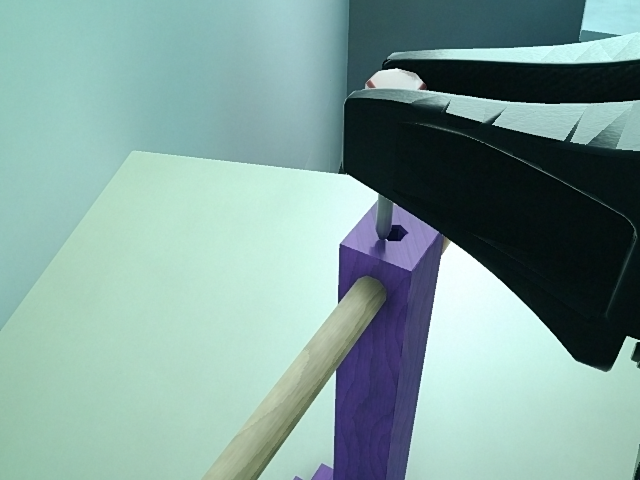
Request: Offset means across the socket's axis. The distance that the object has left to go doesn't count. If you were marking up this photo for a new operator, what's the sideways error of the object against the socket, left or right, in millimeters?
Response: Left, 3.0 mm

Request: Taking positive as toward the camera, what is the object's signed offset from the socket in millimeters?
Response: +3.2 mm

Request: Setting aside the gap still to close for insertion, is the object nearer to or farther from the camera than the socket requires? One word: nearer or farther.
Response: nearer

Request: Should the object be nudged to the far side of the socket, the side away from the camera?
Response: Yes
